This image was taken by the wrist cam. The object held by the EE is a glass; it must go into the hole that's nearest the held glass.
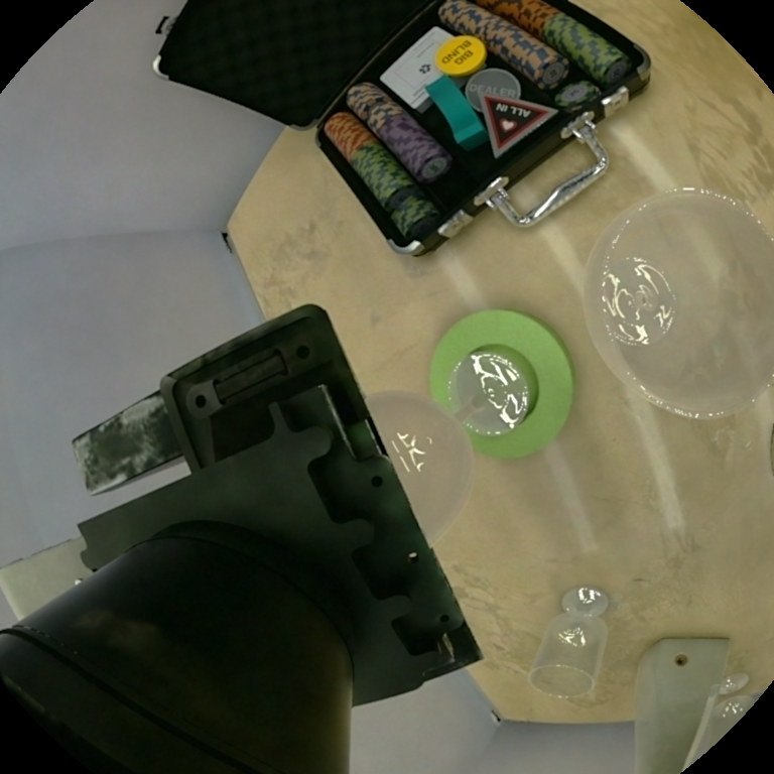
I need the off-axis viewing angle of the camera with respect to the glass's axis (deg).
24

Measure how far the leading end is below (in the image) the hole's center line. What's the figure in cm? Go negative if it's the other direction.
0.5

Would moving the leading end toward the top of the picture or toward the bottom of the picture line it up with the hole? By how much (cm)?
0.5 cm up

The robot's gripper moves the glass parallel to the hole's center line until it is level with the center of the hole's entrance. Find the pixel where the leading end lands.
[489, 392]

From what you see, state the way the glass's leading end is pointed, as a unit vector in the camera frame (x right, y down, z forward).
[0.57, -0.25, 0.78]

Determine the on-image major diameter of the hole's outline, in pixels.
88

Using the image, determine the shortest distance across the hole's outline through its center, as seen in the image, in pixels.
80

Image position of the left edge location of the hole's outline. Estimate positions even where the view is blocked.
[456, 380]

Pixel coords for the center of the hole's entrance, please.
[496, 387]

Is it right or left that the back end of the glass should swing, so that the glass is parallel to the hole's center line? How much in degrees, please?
1° left

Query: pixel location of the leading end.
[487, 394]

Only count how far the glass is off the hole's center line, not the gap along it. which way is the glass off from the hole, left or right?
left

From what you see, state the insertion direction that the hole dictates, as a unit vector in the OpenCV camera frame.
[0.59, -0.24, 0.77]
